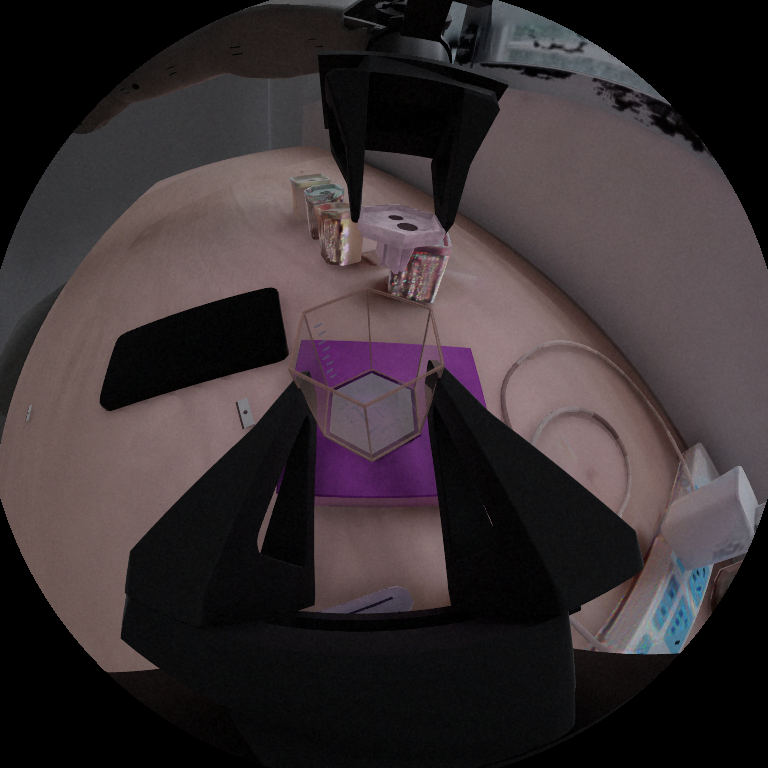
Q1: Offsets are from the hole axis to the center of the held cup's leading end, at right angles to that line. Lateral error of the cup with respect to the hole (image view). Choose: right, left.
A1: Left

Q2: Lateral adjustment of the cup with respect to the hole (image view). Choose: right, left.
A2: Right

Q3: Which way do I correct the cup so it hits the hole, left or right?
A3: right

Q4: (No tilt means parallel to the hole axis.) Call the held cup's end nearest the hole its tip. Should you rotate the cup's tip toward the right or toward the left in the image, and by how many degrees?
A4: Toward the left, 6°

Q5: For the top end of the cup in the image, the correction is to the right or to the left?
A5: right

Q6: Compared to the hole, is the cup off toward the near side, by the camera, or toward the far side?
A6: Toward the near side, 4 mm.
